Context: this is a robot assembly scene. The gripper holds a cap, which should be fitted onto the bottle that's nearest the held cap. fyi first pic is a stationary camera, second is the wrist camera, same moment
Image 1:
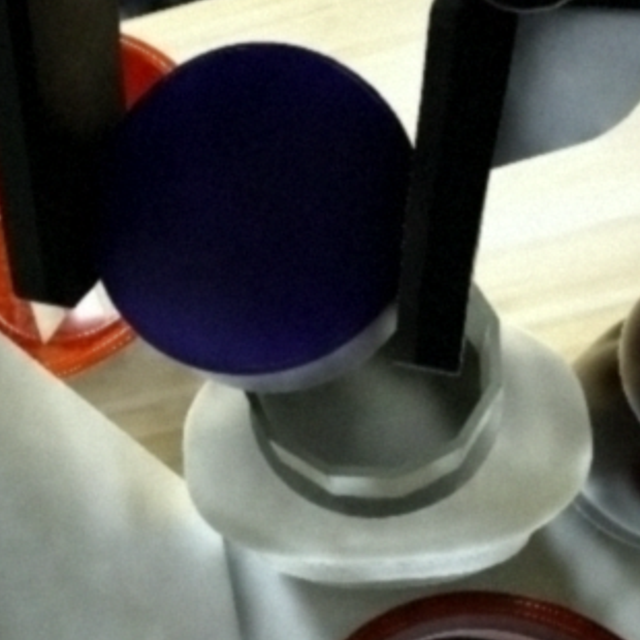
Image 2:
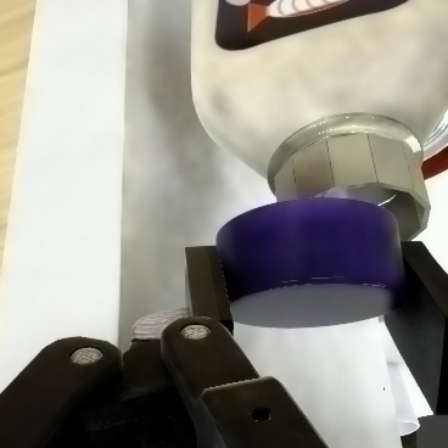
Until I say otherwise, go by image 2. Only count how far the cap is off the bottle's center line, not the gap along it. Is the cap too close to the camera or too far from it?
Too close

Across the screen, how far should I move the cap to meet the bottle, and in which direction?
11.6 mm to the right

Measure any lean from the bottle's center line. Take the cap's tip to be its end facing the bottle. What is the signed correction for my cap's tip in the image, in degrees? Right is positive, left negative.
-2.8°

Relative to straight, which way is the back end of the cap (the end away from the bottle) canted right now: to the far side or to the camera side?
Far side

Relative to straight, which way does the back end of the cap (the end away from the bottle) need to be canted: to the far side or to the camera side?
Camera side

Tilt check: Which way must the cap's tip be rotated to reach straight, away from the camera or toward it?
The tip must be rotated 11.8° away from the camera.
